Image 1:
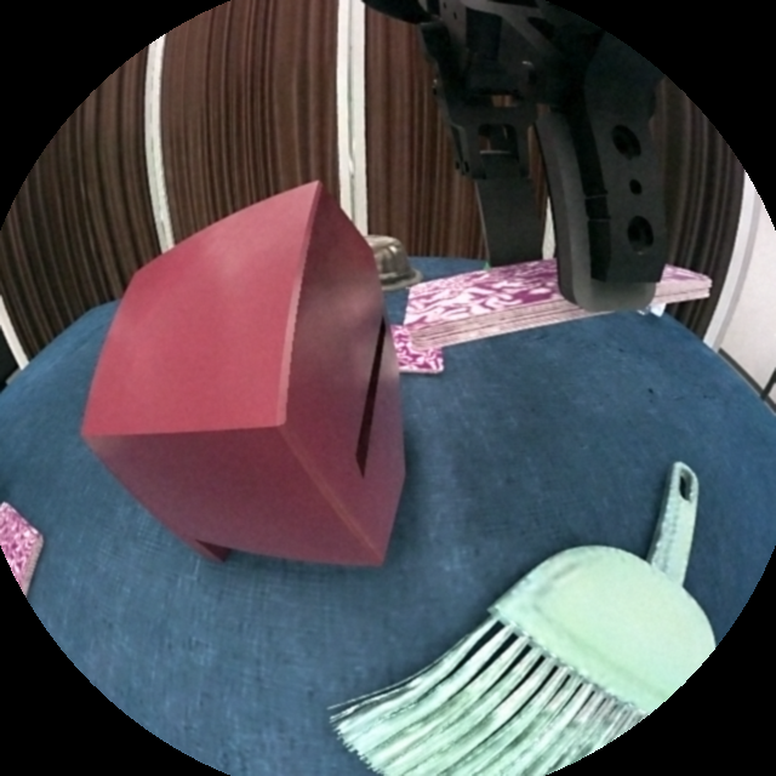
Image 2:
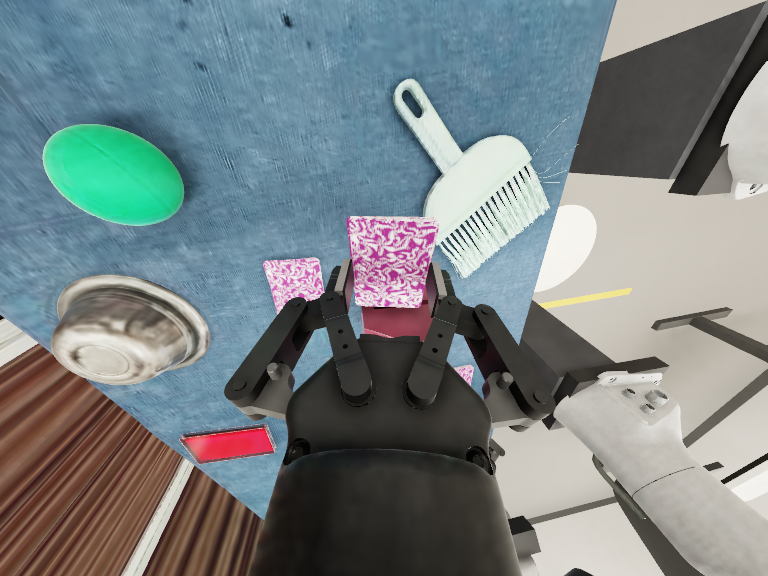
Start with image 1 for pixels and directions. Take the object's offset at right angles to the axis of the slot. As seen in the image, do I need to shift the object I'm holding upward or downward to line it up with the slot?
downward

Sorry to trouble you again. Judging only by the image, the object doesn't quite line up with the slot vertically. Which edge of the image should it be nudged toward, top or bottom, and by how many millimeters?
Bottom, 16.1 mm

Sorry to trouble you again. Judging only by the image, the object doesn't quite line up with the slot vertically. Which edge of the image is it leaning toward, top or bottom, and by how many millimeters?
Top, 16.1 mm

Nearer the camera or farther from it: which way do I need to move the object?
Nearer the camera.

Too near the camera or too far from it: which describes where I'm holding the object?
Too far from it.

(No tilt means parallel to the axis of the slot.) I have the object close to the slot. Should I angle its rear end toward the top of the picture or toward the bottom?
Bottom

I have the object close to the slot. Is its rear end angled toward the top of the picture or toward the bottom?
Top

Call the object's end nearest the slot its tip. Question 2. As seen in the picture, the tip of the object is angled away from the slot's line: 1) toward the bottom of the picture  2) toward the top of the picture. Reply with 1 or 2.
1
